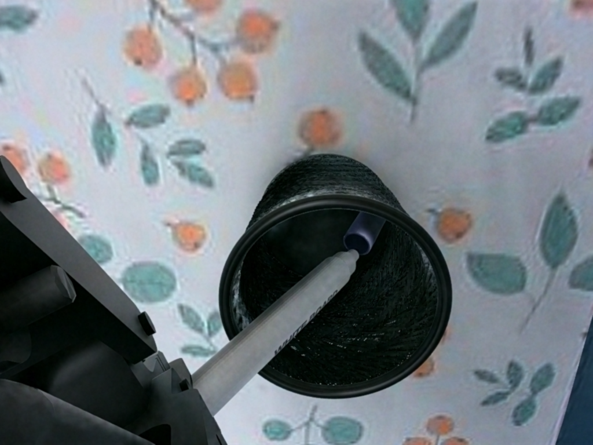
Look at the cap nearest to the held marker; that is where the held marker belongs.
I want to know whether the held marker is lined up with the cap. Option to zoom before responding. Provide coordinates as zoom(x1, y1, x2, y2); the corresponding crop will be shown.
zoom(290, 210, 390, 310)
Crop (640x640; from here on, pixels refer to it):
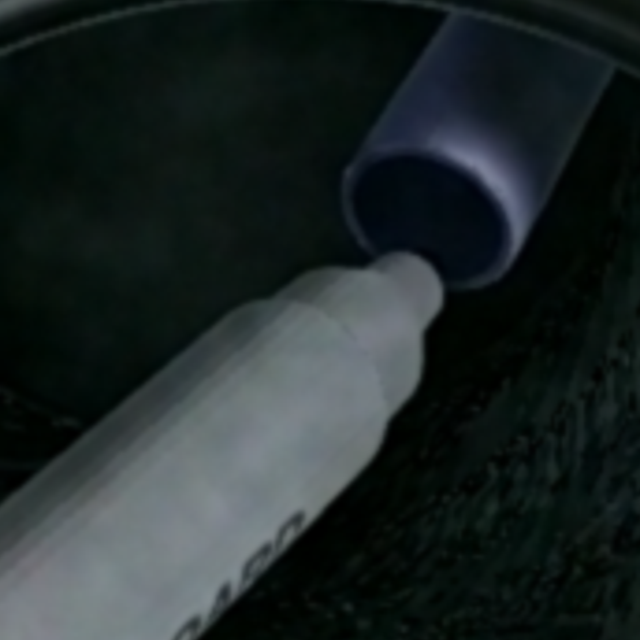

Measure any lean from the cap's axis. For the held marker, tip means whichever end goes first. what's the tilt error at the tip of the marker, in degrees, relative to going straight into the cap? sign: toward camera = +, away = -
-13°

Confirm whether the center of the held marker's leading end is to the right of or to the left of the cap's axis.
Right

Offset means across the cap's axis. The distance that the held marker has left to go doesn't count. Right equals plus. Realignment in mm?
-2 mm
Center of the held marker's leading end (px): [436, 259]
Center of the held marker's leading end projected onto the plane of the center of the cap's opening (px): [449, 237]
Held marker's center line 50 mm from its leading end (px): [137, 536]
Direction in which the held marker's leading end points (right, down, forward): [0.53, -0.33, 0.78]
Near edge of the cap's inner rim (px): [456, 169]
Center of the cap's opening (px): [426, 219]
